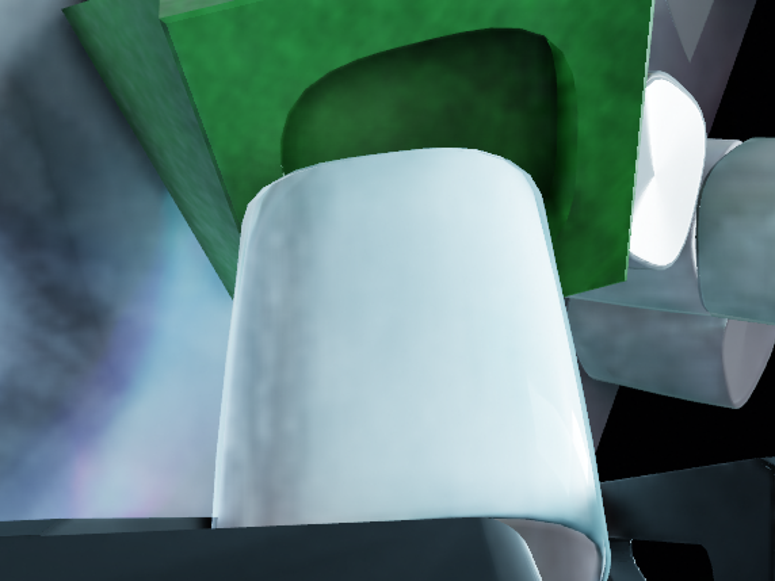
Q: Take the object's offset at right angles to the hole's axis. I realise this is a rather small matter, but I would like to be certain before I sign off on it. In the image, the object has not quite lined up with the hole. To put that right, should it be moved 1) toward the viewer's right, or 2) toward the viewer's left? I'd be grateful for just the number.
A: 1
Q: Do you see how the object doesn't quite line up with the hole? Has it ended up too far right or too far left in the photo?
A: It's ended up too far left.
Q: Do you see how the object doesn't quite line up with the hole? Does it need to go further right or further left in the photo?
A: It needs to go further right.
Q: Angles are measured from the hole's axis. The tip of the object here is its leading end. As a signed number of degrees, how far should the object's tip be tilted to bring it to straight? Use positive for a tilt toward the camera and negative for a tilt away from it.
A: -5°
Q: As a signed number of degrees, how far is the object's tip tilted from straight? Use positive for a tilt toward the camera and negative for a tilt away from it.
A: +5°
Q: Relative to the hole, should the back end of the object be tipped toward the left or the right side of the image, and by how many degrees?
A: Toward the right side, 12 degrees
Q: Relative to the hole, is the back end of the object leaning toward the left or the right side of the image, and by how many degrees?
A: Toward the left side, 12 degrees
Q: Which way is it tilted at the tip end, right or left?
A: right
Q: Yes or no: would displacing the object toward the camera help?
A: Yes
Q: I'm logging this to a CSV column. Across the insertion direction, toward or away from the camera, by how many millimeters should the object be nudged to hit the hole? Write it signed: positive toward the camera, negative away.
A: 11.1
